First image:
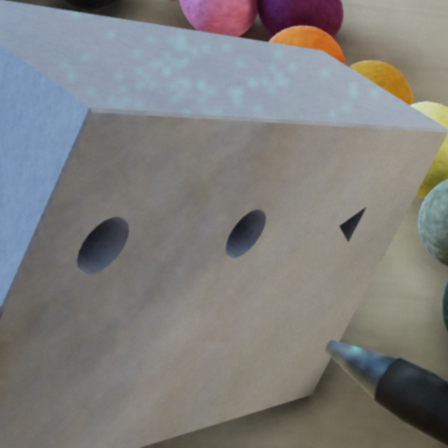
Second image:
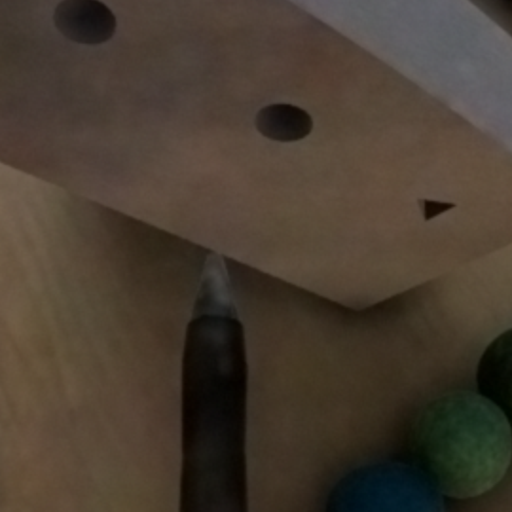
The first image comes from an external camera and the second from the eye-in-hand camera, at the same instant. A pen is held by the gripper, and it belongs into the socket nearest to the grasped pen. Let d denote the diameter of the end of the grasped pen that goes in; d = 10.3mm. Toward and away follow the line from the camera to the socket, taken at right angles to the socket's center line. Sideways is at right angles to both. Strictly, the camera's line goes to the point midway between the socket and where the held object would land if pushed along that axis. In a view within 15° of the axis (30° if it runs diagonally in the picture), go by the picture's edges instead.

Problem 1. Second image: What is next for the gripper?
Tilt the pen's rear end 7° to the left, pivoting on its leading end. Move the pen 9.6 mm to the right. Then push it straight in.
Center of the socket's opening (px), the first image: [246, 233]
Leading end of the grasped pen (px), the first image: [328, 345]
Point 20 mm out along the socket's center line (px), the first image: [322, 288]
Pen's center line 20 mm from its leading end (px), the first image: [420, 398]
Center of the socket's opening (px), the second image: [283, 123]
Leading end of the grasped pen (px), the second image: [214, 255]
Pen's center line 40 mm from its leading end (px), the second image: [216, 495]
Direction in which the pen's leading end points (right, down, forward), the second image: [-0.02, -0.88, 0.47]
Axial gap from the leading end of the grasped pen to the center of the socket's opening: 30.0 mm
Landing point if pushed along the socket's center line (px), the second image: [233, 118]
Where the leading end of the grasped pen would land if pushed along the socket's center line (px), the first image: [211, 259]
